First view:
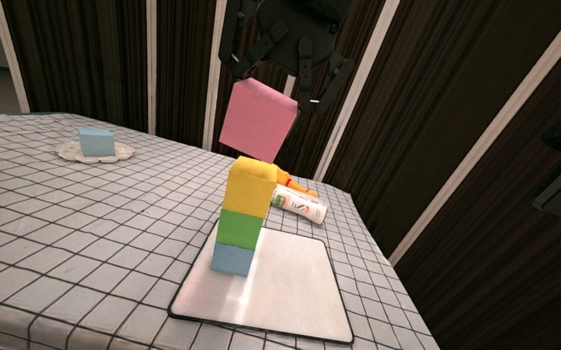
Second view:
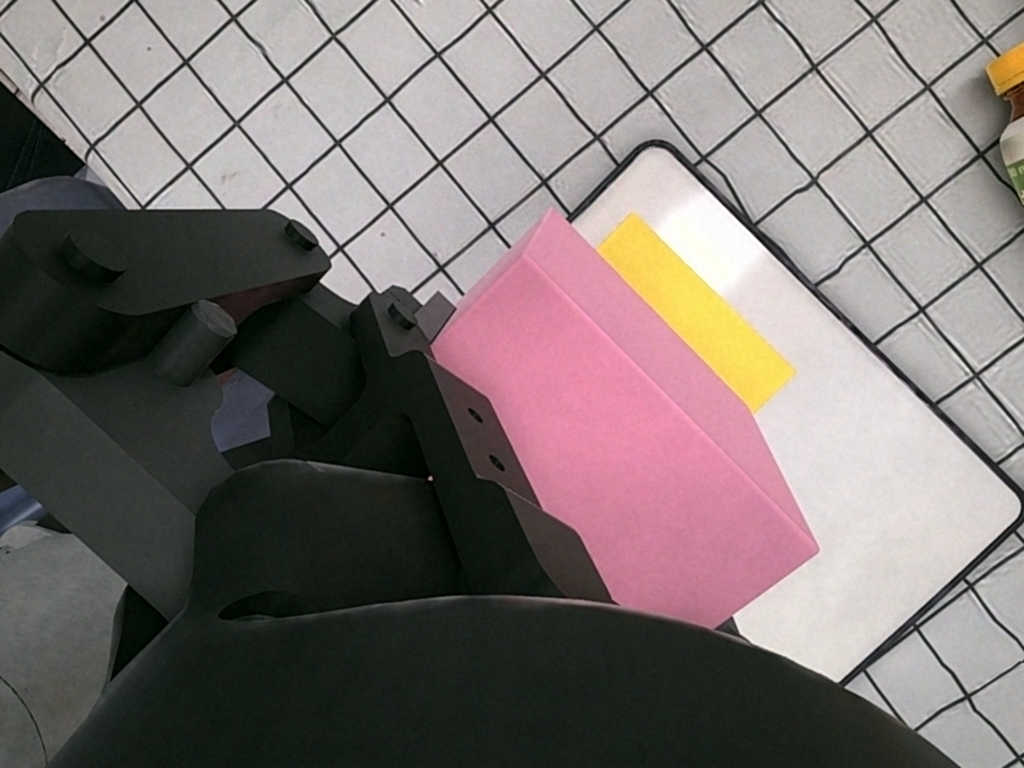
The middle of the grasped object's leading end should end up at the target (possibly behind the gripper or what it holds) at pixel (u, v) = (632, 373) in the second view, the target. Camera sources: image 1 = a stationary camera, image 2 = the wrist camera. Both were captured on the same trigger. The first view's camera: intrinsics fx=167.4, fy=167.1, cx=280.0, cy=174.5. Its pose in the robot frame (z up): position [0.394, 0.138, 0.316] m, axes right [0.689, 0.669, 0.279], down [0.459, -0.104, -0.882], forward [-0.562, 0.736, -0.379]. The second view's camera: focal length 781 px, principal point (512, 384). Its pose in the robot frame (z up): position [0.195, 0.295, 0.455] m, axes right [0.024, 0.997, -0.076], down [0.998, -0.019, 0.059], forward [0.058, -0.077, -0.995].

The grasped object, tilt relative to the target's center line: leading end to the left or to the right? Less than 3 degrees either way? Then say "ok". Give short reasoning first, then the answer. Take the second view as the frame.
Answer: Leading end at (551, 402)
30 mm back along its center line: (542, 449)
If it were straight, that would be at (547, 414)
The difference has a component of 5.2 px to the left
At about 4.58 px/mm, that's 5.2 / 4.58 = 1.1 mm
Its rear end leans asin(1.1 / 30) = 2° that way, so its leading end points to the right
Answer: ok
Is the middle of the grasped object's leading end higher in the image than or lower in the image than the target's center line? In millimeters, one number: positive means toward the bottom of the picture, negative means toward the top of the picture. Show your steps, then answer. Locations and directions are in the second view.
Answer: Leading end at (551, 402), target at (632, 373)
Gap along the axis ≈ 43.7 mm
Pushed straight on, it lands at (554, 390)
Its miss has a component of 17.8 px toward the bottom of the picture
Scale that way ≈ 3.22 px/mm
Offset = 17.8 / 3.22 = 5.5 mm
Answer: 5.5
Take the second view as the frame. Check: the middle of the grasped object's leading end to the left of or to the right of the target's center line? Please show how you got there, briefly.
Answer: Leading end at (551, 402), target at (632, 373)
Gap along the axis ≈ 43.7 mm
Pushed straight on, it lands at (554, 390)
Its miss has a component of 78.0 px to the left
Scale that way ≈ 3.25 px/mm
Offset = 78.0 / 3.25 = 24.0 mm
Answer: Left
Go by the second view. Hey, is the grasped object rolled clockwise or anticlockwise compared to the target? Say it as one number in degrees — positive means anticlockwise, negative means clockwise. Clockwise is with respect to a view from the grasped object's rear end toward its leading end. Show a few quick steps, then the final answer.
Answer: Across its leading end, its midline runs from (452, 306) to (644, 493)
Matched to the target, that would run from (450, 308) to (646, 491)
So it's rolled about 1° clockwise
Answer: -1
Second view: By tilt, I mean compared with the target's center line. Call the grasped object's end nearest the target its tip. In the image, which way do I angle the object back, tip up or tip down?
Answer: Tip down
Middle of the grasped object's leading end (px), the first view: (252, 142)
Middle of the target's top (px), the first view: (256, 167)
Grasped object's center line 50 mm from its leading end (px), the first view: (265, 109)
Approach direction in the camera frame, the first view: [-0.28, 0.88, 0.38]
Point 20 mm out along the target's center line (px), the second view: (638, 376)
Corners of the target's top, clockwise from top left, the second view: (633, 208), (800, 372), (632, 534), (470, 374)
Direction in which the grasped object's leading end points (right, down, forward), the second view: [0.11, -0.32, 0.94]
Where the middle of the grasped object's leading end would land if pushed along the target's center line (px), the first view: (246, 169)
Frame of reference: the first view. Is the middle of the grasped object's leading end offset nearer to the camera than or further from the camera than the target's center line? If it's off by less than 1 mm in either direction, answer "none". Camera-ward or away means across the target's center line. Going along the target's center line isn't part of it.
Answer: Nearer
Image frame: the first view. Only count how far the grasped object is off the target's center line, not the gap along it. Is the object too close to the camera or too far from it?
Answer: Too close
